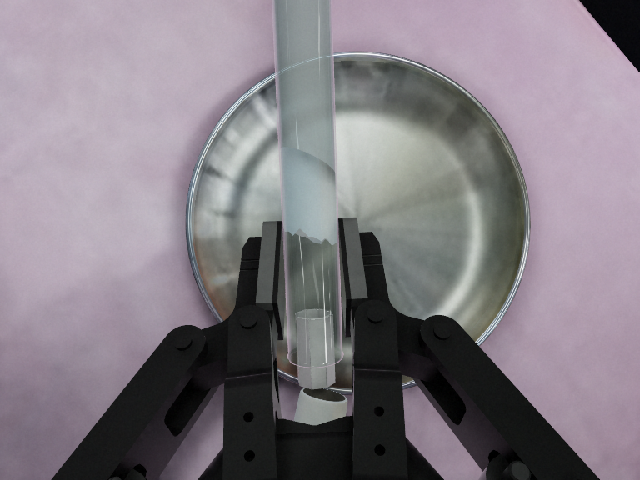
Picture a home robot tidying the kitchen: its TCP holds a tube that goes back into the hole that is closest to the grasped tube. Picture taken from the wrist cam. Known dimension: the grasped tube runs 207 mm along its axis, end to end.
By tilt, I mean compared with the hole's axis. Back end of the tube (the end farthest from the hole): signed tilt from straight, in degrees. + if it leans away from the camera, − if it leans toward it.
-12°
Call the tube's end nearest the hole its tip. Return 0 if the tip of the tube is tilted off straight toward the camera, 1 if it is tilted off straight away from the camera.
1
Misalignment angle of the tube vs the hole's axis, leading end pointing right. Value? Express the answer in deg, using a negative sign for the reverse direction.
12
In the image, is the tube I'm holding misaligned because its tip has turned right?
Yes
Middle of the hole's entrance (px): (324, 394)
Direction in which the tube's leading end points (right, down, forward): [0.04, 0.99, 0.14]
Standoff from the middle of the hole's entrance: 3.8 mm
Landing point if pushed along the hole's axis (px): (314, 390)
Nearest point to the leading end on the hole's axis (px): (326, 384)
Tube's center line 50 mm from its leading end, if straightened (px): (340, 250)
